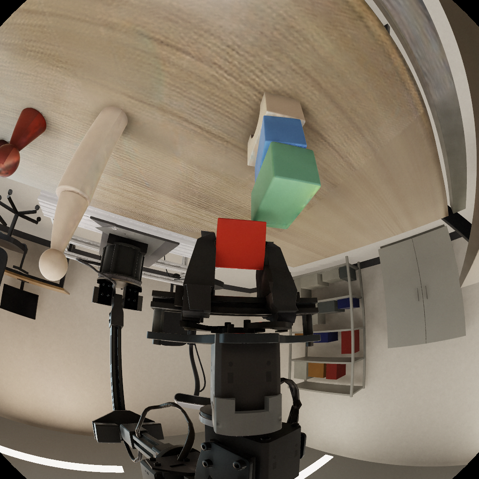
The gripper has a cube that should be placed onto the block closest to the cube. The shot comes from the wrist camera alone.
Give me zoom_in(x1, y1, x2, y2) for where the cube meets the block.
zoom_in(140, 130, 350, 340)
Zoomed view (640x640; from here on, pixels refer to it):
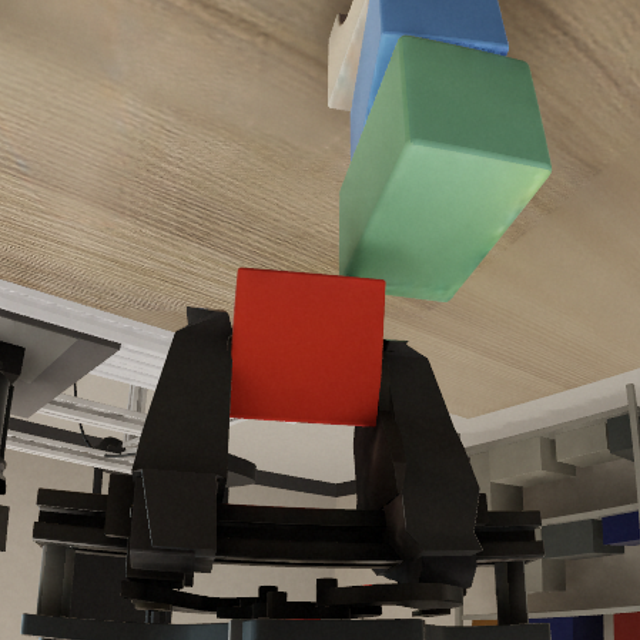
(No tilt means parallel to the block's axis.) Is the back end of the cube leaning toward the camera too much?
No
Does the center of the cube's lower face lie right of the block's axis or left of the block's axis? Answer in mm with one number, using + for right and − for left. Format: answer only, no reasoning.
-27.9
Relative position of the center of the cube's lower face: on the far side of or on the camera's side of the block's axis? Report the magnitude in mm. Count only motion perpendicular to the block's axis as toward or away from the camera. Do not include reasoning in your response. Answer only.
Far side, 9.1 mm
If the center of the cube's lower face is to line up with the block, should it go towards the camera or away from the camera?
Towards
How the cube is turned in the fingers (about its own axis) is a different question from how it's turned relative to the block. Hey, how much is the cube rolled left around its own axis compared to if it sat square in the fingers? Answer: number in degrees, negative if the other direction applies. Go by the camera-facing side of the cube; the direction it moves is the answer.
2
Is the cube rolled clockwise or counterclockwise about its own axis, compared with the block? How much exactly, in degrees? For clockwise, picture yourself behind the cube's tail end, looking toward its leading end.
Counterclockwise, 2 degrees
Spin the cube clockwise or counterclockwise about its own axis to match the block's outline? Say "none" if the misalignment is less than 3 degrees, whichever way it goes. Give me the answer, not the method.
none
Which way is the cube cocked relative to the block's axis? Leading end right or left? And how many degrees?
Right, 3 degrees
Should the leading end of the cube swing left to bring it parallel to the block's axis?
Yes
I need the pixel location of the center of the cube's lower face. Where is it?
(304, 286)
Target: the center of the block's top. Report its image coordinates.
(433, 239)
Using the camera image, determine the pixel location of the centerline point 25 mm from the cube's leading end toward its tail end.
(296, 400)
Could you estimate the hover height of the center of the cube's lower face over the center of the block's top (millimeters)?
6.2 mm
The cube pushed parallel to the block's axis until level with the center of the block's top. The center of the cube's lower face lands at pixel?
(305, 261)
